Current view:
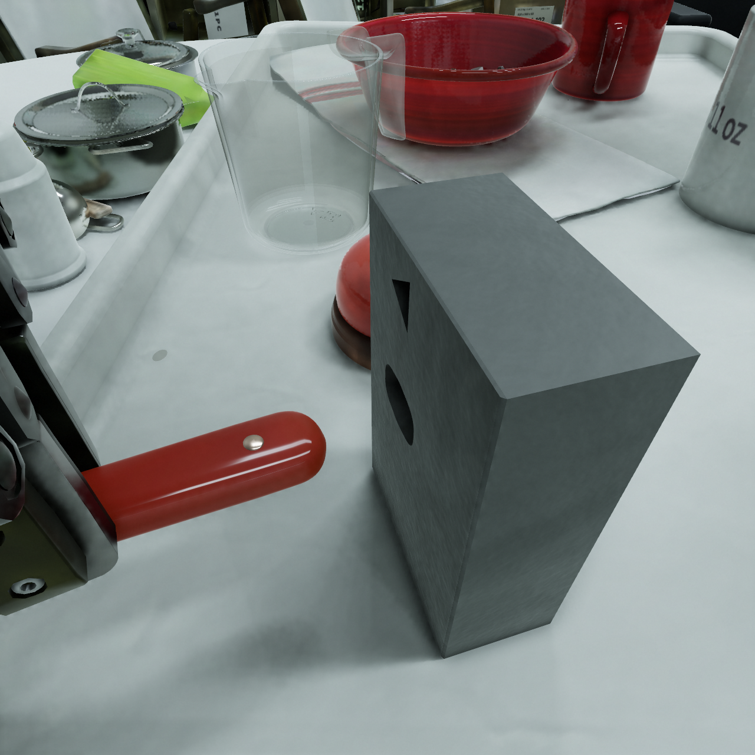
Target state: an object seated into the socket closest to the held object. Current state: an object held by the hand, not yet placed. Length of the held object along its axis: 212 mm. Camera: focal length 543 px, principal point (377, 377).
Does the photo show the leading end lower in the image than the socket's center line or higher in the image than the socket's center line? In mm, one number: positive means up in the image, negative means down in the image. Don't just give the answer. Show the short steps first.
Leading end at (323, 436), socket at (398, 403)
Gap along the axis ≈ 18.9 mm
Pushed straight in, it lands at (397, 419)
Its miss has a component of 14.9 px down in the image
Scale that way ≈ 4.11 px/mm
Offset = 14.9 / 4.11 = 3.6 mm
Answer: -3.6
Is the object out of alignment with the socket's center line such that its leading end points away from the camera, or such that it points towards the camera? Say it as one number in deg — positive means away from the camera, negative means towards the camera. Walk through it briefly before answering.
If it were straight, the object would be seen about 85° from end-on
It's seen about 74° from end-on
Its back end leans 85 - 74 = 11° towards the camera, so its leading end points away from the camera
Answer: +11
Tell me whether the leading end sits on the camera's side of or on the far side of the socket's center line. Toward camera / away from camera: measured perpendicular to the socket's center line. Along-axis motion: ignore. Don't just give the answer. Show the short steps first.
Leading end at (323, 436), socket at (398, 403)
Gap along the axis ≈ 18.9 mm
Pushed straight in, it lands at (397, 419)
Its miss has a component of 4.6 px away from the camera
Scale that way ≈ 0.94 px/mm
Offset = 4.6 / 0.94 = 4.9 mm
Answer: far side
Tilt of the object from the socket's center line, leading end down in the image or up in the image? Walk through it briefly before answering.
Leading end at (323, 436)
30 mm back along its center line: (196, 475)
If it were straight, that would be at (195, 466)
The difference has a component of 8.9 px down in the image
At about 4.48 px/mm, that's 8.9 / 4.48 = 2.0 mm
Its back end leans asin(2.0 / 30) = 4° that way, so its leading end points up in the image
Answer: up
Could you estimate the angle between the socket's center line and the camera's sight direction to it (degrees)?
76
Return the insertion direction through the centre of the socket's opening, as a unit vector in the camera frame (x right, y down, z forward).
[0.96, -0.20, 0.21]
